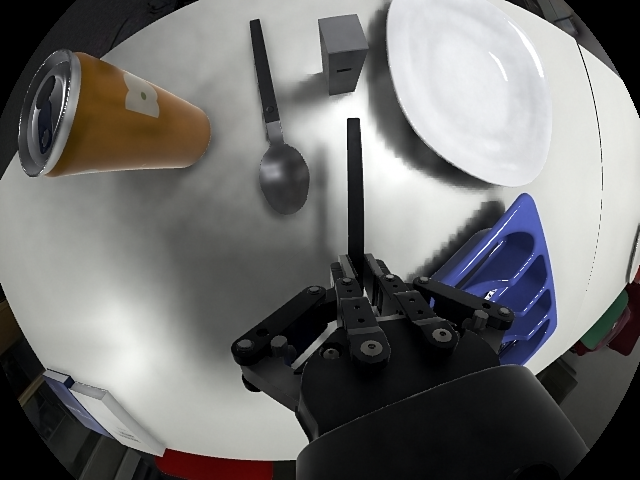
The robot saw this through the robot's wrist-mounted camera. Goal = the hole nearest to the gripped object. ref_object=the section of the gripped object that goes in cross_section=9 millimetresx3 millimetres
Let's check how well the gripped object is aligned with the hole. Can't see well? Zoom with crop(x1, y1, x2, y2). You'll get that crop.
crop(290, 30, 410, 150)
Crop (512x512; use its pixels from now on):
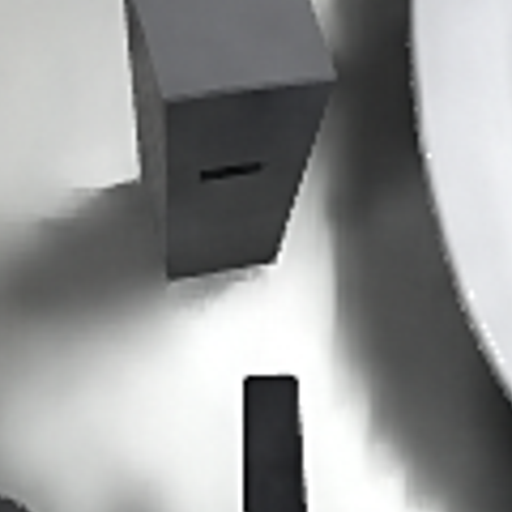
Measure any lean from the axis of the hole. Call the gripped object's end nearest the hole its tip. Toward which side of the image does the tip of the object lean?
Right
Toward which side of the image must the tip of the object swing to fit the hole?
Left
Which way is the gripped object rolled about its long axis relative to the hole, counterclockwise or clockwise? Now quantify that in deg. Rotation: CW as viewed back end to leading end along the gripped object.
Unclear from this view: probably between 13° clockwise and 21° counterclockwise. A closer look or another angle would help.
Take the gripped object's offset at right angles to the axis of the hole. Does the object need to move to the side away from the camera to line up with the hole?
No
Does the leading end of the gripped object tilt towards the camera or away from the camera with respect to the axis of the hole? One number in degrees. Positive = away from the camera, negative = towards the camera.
4
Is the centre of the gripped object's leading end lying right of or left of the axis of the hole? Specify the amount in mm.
Left, 2.2 mm
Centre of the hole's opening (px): (232, 171)
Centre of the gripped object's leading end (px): (270, 374)
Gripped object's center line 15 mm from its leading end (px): (273, 467)
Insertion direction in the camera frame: [-0.22, -0.93, -0.28]
